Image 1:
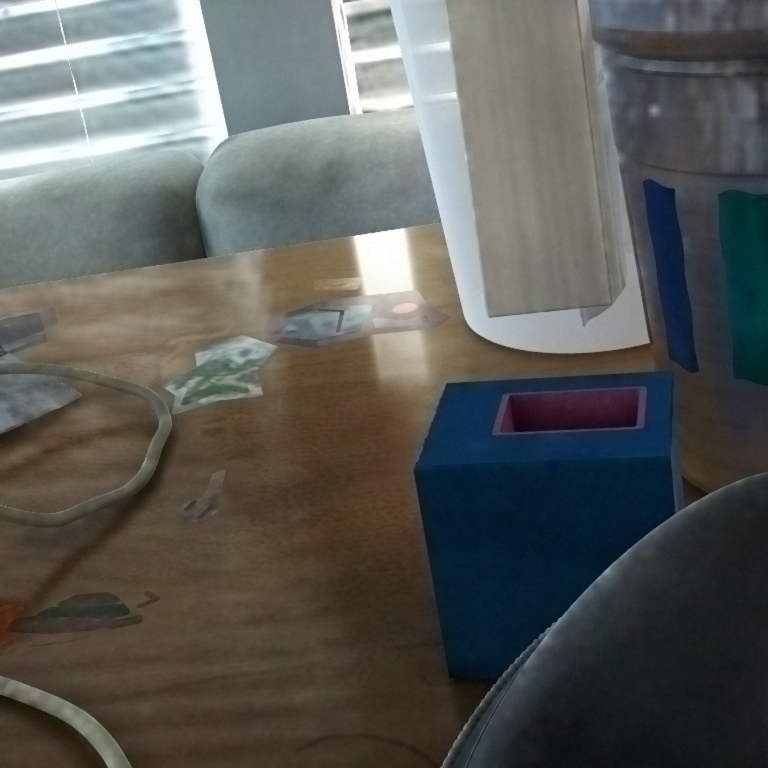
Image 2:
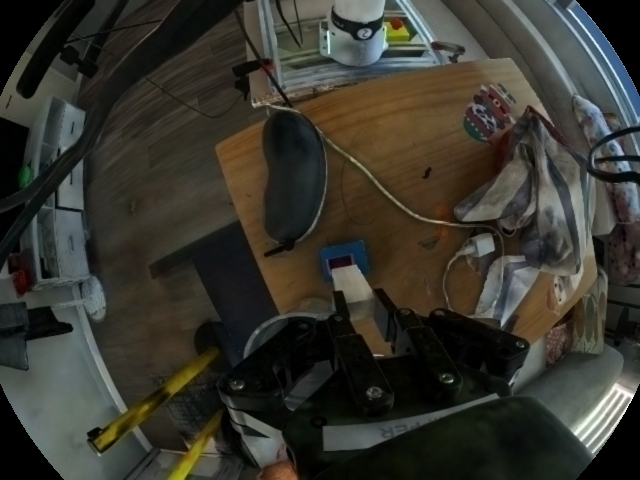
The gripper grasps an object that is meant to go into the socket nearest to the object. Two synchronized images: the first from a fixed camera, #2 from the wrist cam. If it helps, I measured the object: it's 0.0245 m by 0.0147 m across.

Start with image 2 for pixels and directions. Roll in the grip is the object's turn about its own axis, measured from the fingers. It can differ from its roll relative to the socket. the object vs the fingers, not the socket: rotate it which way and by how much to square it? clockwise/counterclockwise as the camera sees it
clockwise, 8°
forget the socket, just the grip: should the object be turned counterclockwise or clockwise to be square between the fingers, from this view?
clockwise
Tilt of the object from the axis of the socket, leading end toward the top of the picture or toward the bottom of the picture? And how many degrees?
13° up
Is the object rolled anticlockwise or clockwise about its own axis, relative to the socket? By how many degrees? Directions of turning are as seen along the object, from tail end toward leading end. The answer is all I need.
3° clockwise
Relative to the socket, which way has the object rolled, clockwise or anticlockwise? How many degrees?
3° clockwise
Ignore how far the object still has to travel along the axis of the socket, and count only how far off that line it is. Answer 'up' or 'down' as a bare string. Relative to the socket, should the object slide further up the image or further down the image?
up
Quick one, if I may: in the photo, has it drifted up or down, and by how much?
Down, 7.2 mm
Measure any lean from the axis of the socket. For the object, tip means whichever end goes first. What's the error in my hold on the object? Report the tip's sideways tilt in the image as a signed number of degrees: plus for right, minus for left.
-5°
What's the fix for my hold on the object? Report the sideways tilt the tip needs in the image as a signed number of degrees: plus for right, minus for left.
5°
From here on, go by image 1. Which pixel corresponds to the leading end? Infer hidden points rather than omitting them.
[555, 305]
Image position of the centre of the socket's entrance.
[570, 410]
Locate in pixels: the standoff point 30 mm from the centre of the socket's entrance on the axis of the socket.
[554, 266]
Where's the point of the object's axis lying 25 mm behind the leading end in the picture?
[539, 177]
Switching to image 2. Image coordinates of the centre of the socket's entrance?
[340, 264]
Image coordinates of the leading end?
[344, 273]
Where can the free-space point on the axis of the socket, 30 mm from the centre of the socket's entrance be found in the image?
[341, 267]
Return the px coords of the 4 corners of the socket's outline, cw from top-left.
[327, 259], [351, 254], [354, 269], [330, 274]
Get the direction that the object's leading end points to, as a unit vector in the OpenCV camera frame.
[-0.04, -0.20, 0.98]
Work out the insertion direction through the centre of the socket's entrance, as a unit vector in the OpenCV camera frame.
[0.06, 0.02, 1.00]
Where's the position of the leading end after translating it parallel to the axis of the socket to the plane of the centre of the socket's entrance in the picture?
[344, 271]
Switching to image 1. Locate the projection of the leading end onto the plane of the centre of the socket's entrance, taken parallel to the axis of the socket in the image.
[565, 393]
